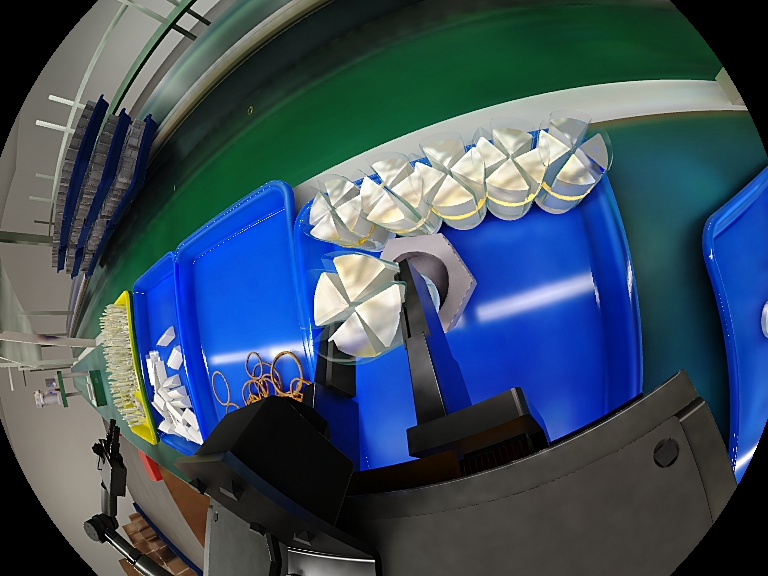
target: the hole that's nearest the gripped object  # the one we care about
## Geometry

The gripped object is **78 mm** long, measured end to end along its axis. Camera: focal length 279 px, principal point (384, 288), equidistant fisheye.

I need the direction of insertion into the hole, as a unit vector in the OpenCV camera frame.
[0.39, 0.02, 0.92]
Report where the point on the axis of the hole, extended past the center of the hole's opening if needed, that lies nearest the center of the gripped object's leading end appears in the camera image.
(412, 283)
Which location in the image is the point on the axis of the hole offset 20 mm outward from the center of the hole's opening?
(406, 282)
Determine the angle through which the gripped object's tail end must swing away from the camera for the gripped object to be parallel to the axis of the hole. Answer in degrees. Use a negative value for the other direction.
-1
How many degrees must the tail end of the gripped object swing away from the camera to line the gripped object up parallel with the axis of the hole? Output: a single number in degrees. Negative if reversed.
-1
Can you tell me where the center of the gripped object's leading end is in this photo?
(411, 301)
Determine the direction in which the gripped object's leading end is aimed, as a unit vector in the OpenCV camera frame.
[0.41, 0.02, 0.91]
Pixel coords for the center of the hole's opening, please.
(416, 284)
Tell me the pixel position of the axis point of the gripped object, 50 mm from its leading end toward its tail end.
(374, 305)
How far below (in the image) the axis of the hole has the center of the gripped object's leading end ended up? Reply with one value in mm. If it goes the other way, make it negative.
11
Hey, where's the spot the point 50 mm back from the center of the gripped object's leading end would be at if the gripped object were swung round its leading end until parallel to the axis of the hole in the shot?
(377, 304)
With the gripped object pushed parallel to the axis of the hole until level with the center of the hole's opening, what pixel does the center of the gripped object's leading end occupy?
(414, 301)
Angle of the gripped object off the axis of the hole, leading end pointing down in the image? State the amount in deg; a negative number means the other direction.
0
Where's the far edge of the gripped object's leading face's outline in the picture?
(383, 301)
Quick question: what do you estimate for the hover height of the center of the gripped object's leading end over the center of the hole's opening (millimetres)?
8 mm
